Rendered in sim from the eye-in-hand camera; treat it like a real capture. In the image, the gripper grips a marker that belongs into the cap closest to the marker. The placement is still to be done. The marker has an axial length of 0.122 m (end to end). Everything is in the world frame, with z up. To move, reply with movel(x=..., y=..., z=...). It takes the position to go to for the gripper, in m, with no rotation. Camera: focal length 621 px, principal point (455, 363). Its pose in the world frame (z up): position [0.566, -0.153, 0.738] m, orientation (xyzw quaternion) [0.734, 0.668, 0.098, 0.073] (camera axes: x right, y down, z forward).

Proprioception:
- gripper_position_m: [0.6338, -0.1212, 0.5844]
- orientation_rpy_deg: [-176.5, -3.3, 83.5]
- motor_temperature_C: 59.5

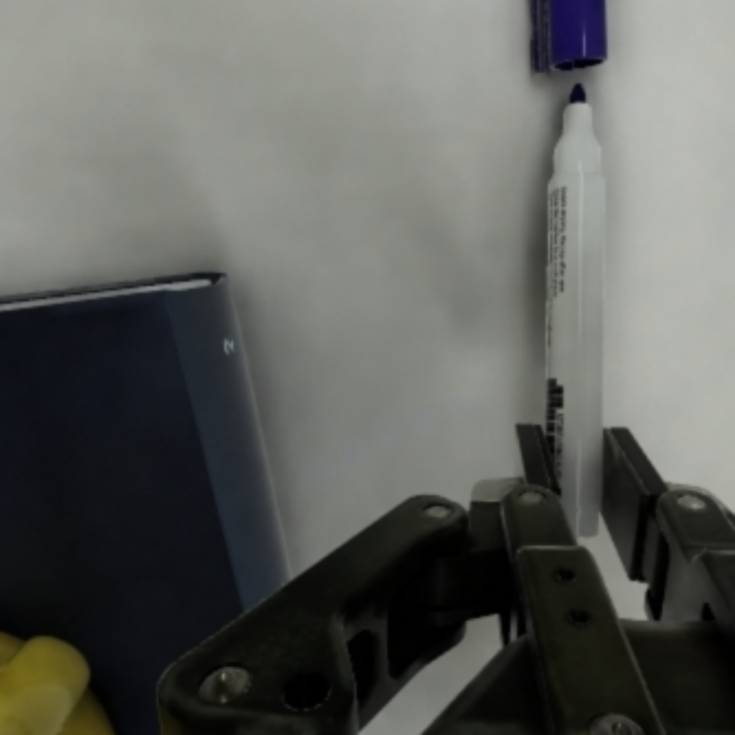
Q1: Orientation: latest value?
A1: [-176.5, -3.3, 83.5]

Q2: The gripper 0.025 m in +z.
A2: movel(x=0.6338, y=-0.1212, z=0.6094)
